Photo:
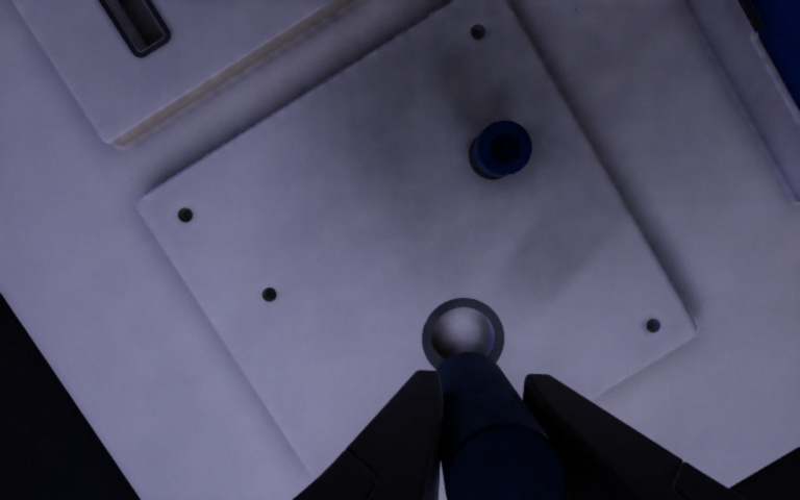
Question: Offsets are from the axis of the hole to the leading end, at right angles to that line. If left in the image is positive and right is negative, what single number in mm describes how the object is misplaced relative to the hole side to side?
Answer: +3 mm
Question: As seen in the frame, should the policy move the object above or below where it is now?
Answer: Above
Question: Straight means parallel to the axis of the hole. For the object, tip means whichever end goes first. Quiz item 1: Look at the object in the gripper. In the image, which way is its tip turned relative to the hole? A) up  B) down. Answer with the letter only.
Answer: B
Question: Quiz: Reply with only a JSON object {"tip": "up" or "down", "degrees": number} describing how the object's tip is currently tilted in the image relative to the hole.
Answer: {"tip": "down", "degrees": 3}
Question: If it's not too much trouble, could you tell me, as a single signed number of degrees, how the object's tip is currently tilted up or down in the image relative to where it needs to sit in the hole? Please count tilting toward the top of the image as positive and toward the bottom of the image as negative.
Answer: -3°
